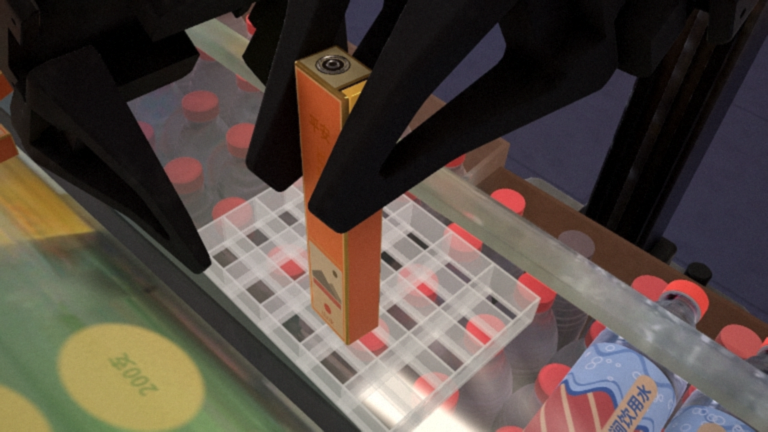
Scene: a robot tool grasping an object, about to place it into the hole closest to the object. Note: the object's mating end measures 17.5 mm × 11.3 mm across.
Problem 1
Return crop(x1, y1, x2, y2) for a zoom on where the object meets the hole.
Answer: crop(260, 202, 490, 432)
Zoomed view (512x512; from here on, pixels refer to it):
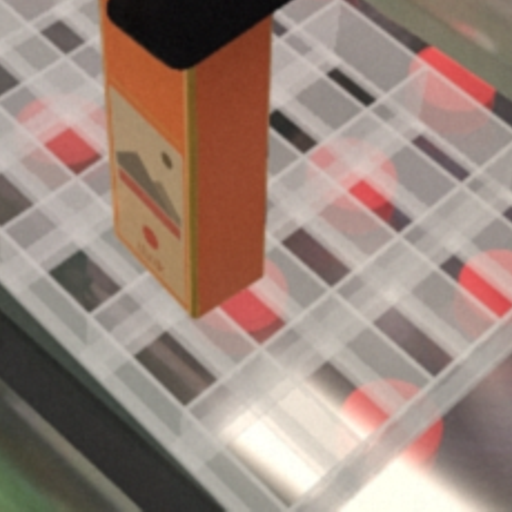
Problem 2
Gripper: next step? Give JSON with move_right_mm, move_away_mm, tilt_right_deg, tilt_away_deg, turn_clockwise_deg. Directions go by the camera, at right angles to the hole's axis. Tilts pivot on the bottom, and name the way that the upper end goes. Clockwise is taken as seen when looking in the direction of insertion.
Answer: {"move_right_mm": -1.4, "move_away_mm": 1.6, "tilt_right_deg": 2, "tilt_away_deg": -3, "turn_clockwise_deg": -6}
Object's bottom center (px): (188, 256)
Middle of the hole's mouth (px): (174, 331)
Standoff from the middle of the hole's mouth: 20.1 mm
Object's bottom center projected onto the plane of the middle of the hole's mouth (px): (184, 342)
